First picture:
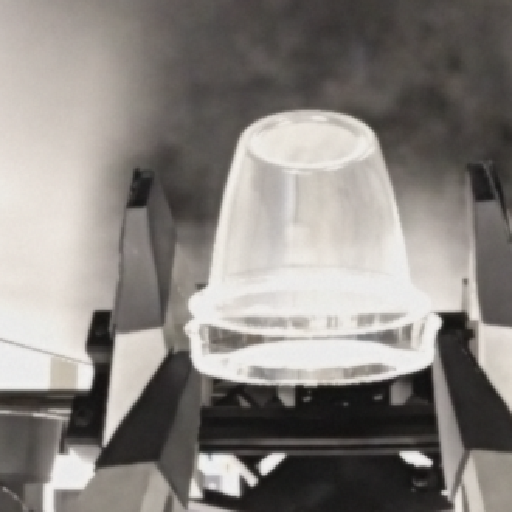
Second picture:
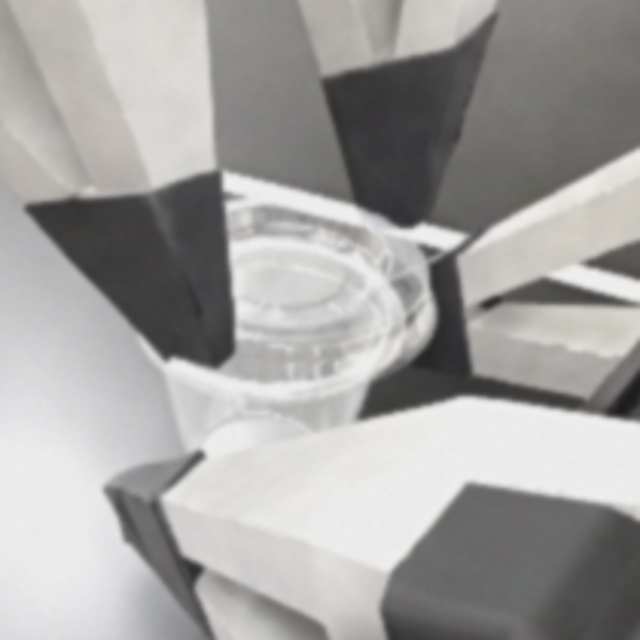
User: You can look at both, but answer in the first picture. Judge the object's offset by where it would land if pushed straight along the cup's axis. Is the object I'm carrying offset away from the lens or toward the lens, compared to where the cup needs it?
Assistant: It's offset away from the lens.
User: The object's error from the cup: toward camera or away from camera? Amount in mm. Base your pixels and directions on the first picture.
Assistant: Away from camera, 2.3 mm.
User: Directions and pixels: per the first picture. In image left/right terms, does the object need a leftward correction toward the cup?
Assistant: Yes
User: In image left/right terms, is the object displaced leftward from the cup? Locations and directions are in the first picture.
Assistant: No
